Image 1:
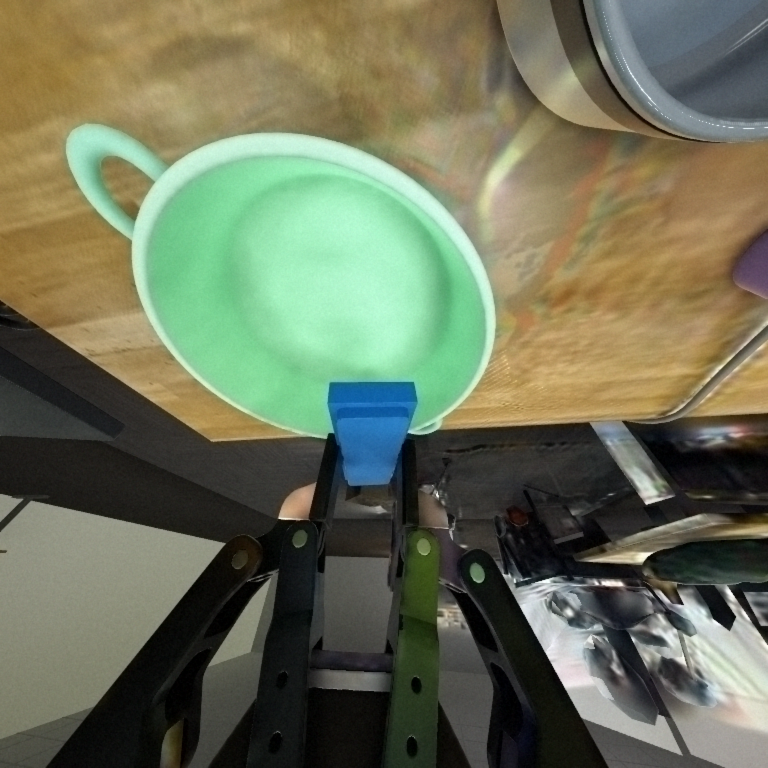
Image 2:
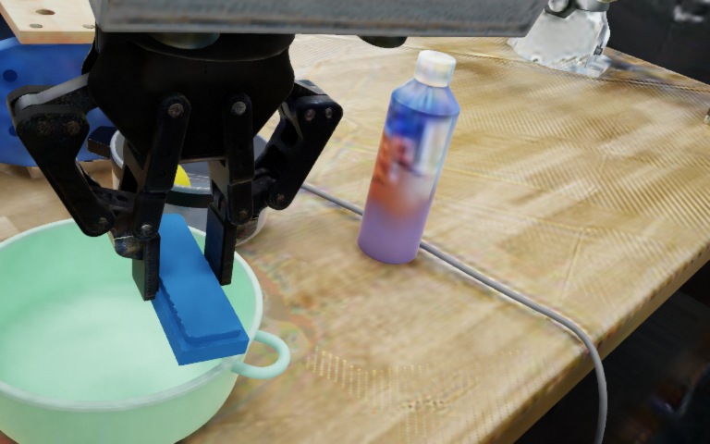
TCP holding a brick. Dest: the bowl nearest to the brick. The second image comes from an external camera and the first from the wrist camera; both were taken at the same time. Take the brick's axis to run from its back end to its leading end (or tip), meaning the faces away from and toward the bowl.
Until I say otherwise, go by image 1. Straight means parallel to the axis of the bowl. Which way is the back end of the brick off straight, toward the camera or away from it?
Away from the camera, by 3°.

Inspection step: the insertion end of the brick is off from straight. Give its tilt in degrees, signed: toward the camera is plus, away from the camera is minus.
3°

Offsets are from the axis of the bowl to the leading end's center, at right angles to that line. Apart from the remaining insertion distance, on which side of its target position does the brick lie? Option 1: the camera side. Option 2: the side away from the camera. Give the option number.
2

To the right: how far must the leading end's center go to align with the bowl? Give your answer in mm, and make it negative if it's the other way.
-26.8

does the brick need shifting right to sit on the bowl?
no

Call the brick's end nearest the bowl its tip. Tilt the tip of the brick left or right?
Right

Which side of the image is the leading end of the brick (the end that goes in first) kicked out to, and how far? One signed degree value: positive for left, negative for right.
6°

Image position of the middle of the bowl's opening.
[328, 365]

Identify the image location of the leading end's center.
[369, 436]

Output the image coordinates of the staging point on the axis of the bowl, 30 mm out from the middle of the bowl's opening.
[314, 416]

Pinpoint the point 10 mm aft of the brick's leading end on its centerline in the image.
[370, 454]

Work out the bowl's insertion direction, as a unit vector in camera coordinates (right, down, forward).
[0.04, -0.74, 0.67]

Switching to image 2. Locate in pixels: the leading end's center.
[179, 289]

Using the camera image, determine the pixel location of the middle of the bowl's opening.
[115, 292]

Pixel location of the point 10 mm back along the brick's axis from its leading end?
[182, 274]

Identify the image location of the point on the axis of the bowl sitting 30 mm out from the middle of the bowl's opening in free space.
[115, 246]

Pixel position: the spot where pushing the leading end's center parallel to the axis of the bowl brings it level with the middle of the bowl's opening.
[177, 320]

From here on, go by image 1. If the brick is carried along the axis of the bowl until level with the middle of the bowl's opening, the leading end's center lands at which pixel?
[372, 405]
